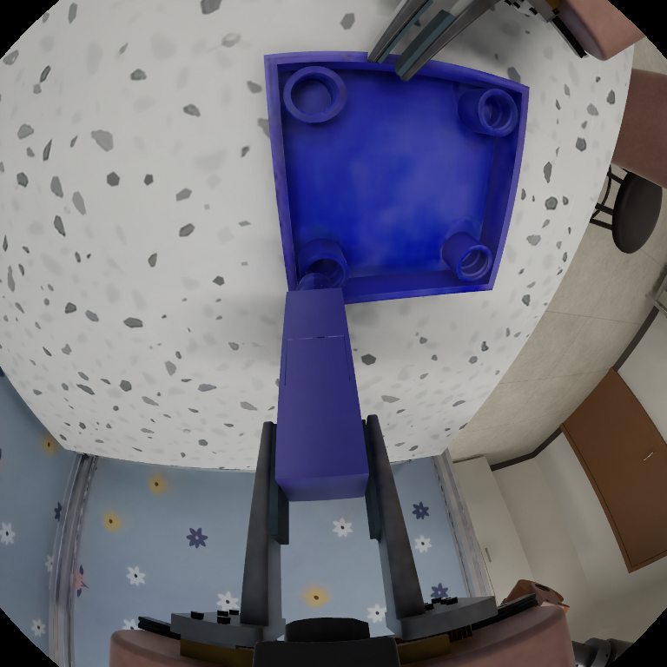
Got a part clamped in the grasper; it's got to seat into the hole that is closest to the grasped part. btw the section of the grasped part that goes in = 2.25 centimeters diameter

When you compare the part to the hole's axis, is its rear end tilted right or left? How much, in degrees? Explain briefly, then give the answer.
Leading end at [315, 285]
50 mm back along its center line: [317, 341]
If it were straight, that would be at [325, 337]
The difference has a component of 8.8 px left
At about 1.98 px/mm, that's 8.8 / 1.98 = 4.4 mm
Its rear end leans asin(4.4 / 50) = 5° that way, so its leading end points right
=> Left, 5 deg

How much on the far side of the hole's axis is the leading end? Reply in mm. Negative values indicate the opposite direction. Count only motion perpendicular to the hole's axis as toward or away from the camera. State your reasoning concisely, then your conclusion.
Leading end at [315, 285], hole at [324, 275]
Gap along the axis ≈ 7.6 mm
Pushed straight in, it lands at [314, 279]
Its miss has a component of 1.9 px farther from the camera
Scale that way ≈ 1.31 px/mm
Offset = 1.9 / 1.31 = 1.5 mm
=> 1.5

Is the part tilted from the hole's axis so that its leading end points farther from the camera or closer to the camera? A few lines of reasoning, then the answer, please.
Leading end at [315, 285]
50 mm back along its center line: [317, 341]
If it were straight, that would be at [325, 337]
The difference has a component of 2.3 px farther from the camera
At about 1.47 px/mm, that's 2.3 / 1.47 = 1.6 mm
Its rear end leans asin(1.6 / 50) = 2° that way, so its leading end points closer to the camera
=> Closer
